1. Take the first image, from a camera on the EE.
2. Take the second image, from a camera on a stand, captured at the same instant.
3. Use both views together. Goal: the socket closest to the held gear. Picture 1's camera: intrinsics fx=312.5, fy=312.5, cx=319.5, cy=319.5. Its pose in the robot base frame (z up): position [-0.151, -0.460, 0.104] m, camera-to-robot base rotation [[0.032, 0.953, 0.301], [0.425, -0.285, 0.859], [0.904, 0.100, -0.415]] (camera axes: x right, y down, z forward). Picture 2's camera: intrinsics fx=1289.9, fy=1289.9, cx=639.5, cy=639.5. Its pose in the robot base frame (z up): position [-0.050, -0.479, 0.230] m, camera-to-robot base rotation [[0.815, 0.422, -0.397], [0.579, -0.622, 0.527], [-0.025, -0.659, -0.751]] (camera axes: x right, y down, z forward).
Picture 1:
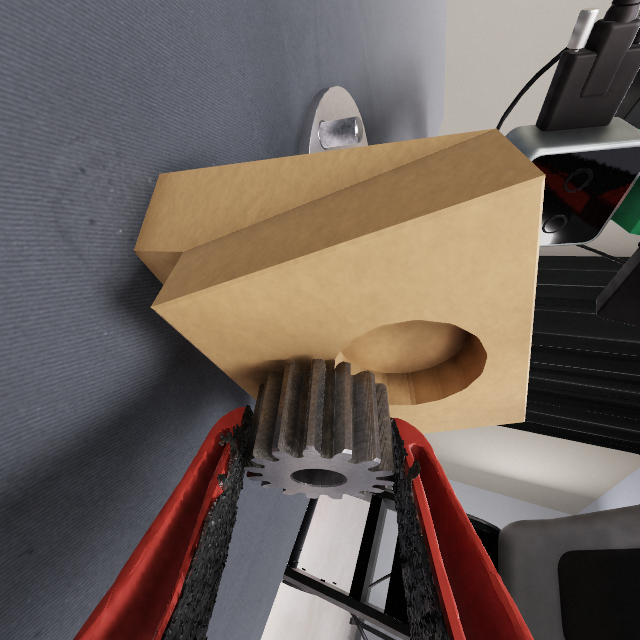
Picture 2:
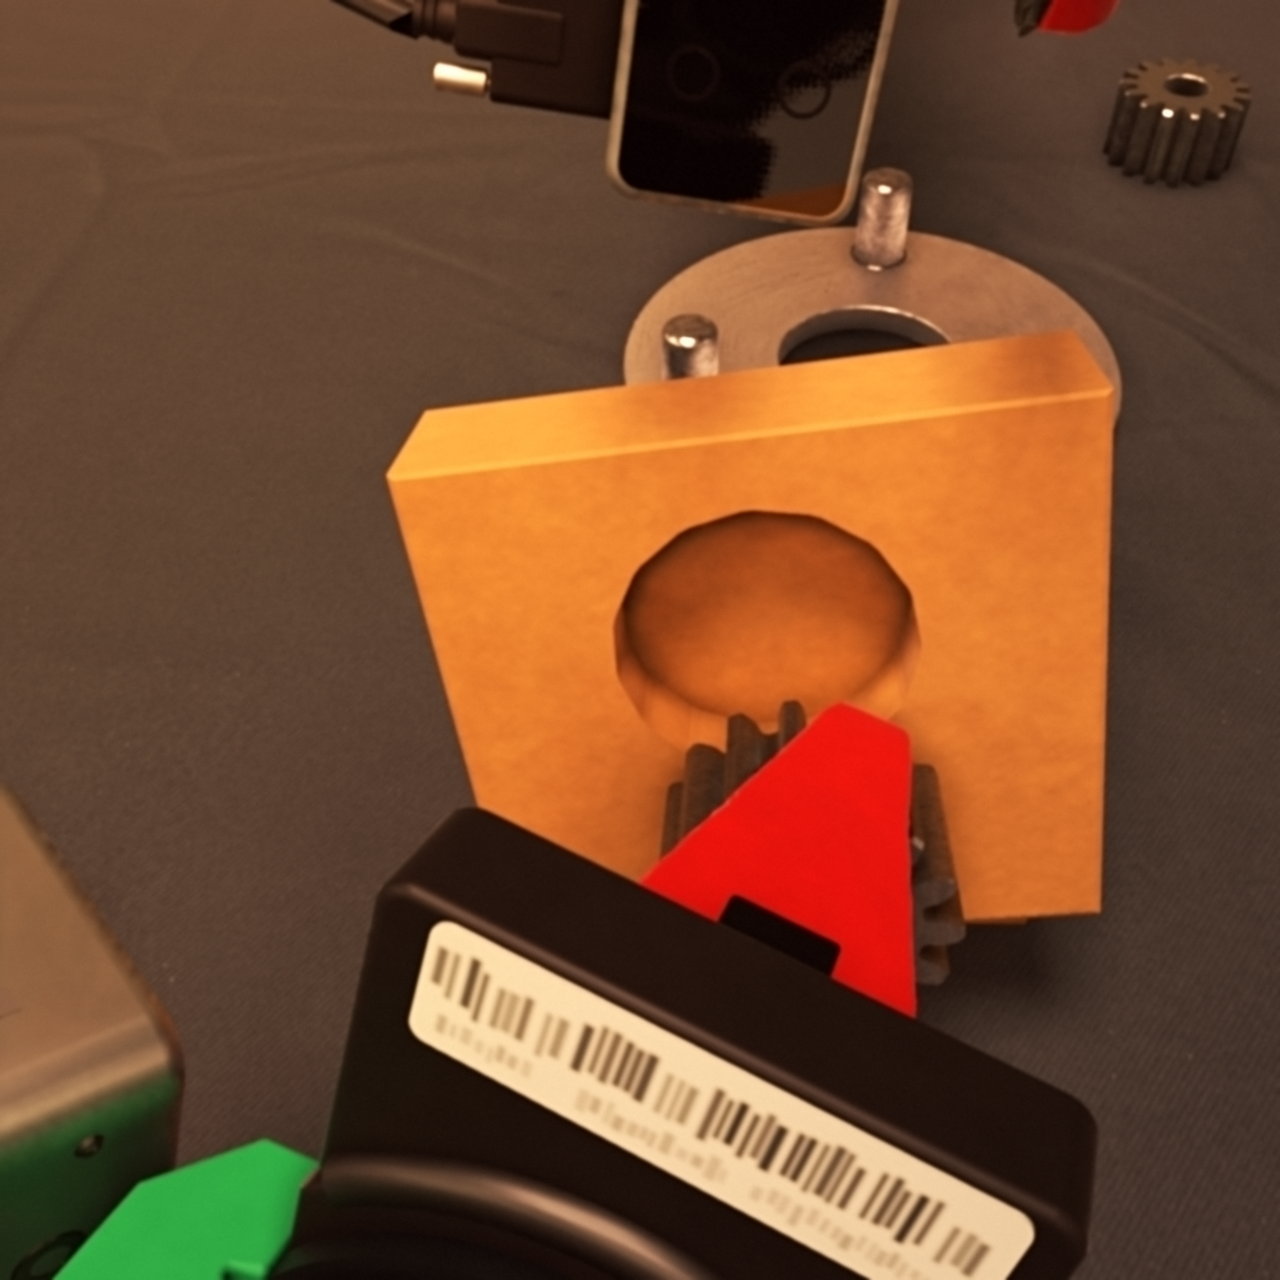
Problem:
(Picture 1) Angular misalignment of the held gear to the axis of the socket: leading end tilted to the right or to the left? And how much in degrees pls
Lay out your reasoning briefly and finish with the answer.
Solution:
Leading end at [323, 395]
20 mm back along its center line: [319, 458]
If it were straight, that would be at [320, 458]
The difference has a component of 0.4 px to the left
At about 3.46 px/mm, that's 0.4 / 3.46 = 0.1 mm
Its tail end leans asin(0.1 / 20) = 0° that way
Final answer: 0 deg
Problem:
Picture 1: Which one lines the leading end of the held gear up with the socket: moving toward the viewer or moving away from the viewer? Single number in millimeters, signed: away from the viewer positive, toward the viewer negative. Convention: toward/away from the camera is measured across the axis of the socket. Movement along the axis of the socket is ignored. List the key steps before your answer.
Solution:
Picture 1: leading end at [323, 395], socket at [407, 370]
Picture 2: leading end at [803, 812], socket at [765, 649]
Let g be the gap along the axis, d the offset away from picture 1's camera, and s the offset to the right in picture 1
s ≈ -26.4 mm
In picture 1 it looks 5.1 mm out along the axis: 0.84 g + 0.54 d + 0.09 s = 5.1
In picture 2 it looks 5.7 mm across the axis (right is positive): 0.98 d + 0.18 s = 5.7
Solving: g = 2.0 mm, d = 10.7 mm
Final answer: -10.7
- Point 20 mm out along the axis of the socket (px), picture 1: [418, 435]
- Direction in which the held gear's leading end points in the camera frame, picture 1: [0.06, -0.72, 0.69]
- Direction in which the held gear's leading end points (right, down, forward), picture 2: [0.09, -0.51, 0.85]
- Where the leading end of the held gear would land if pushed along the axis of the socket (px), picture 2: [803, 804]
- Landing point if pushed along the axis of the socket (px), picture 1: [323, 390]
